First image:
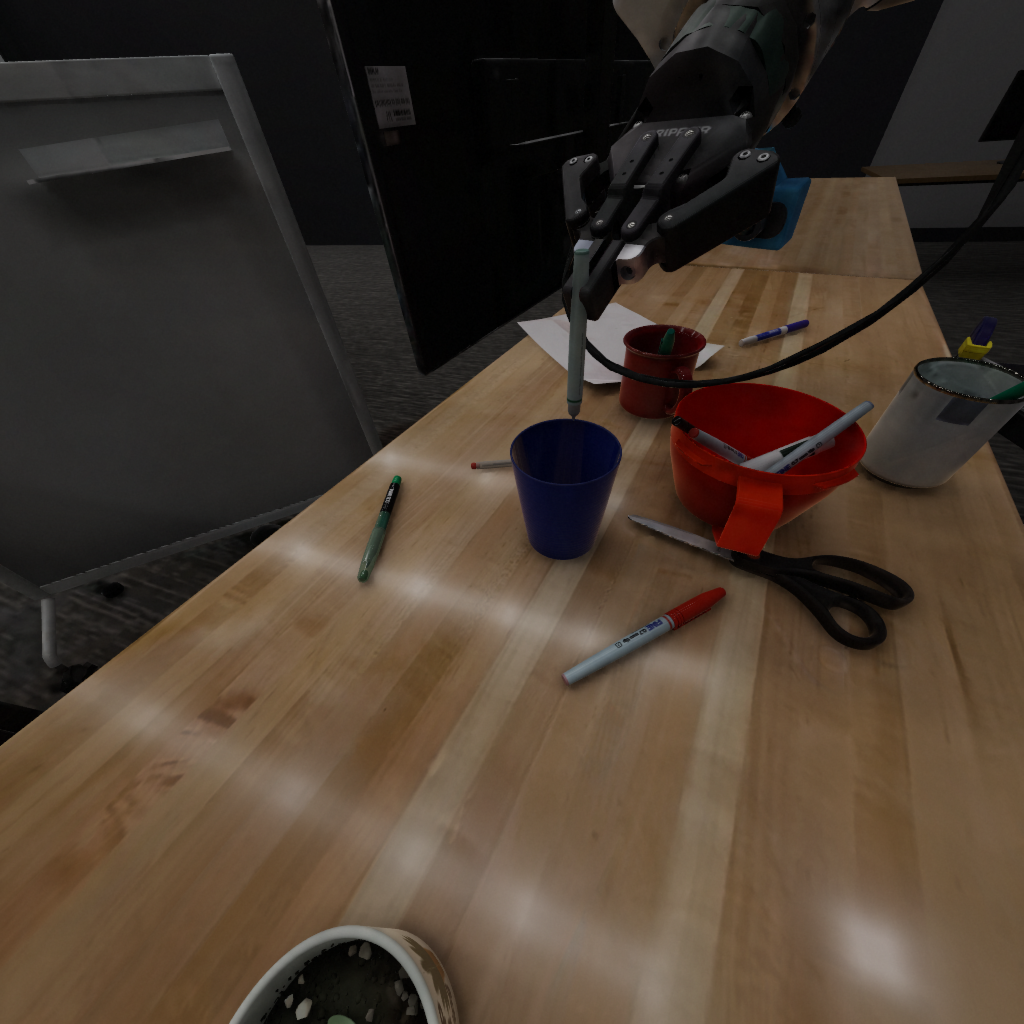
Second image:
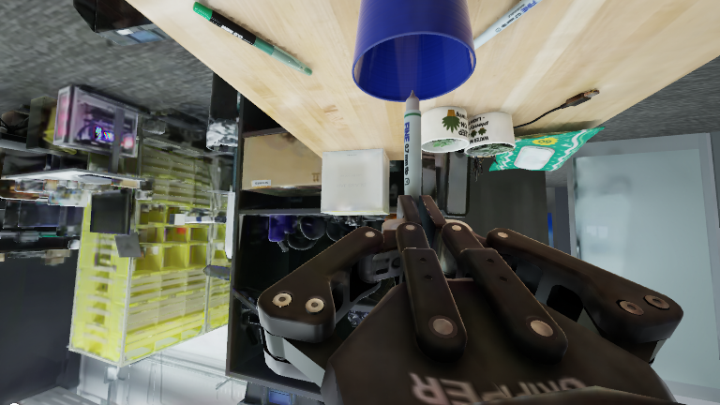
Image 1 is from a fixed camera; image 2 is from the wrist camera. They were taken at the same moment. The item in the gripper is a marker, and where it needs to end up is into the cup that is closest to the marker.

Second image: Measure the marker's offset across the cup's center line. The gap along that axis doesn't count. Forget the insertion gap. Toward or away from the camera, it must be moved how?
Away from the camera
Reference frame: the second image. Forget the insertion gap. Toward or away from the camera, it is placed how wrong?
Too much toward the camera
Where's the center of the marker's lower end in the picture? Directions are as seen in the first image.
[573, 420]
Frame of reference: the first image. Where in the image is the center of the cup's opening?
[565, 448]
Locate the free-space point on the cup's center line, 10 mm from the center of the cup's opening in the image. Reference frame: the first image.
[565, 437]
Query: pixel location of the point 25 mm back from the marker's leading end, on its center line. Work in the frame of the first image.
[575, 388]
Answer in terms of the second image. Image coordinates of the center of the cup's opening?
[411, 74]
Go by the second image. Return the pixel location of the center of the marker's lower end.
[412, 90]
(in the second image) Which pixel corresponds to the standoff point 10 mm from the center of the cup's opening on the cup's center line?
[411, 88]
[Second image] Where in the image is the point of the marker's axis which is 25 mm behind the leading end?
[412, 128]
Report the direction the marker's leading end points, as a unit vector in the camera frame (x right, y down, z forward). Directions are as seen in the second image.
[0.02, -0.99, 0.10]
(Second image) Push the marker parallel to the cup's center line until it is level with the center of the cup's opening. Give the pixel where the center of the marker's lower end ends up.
[412, 64]
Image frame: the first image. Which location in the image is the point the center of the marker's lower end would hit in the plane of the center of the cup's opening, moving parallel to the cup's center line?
[572, 440]
